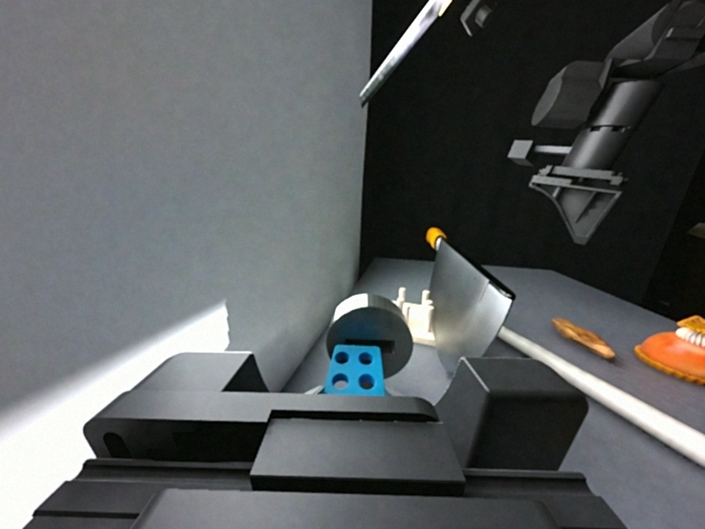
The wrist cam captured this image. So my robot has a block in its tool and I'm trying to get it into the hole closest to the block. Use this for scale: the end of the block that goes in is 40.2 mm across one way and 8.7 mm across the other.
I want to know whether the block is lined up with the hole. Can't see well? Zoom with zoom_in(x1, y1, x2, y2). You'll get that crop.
zoom_in(260, 310, 400, 450)
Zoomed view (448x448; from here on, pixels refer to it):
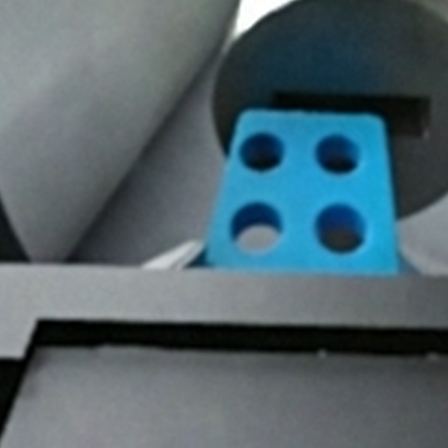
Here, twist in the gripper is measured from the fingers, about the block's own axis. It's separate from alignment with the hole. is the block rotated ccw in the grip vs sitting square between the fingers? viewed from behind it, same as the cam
yes
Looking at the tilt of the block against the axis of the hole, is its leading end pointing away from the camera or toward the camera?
toward
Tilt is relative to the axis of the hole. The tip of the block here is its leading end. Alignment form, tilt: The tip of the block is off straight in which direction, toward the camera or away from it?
The tip is off straight by 10° toward the camera.
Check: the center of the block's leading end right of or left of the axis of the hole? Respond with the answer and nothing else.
left
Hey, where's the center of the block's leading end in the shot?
[311, 123]
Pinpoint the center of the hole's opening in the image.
[349, 114]
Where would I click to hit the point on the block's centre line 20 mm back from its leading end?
[307, 188]
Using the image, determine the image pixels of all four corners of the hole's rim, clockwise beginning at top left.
[269, 91], [431, 96], [428, 137], [270, 132]
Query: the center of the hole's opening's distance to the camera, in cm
19.7 cm
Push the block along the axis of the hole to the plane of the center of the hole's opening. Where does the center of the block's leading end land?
[311, 112]
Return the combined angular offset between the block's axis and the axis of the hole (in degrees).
10
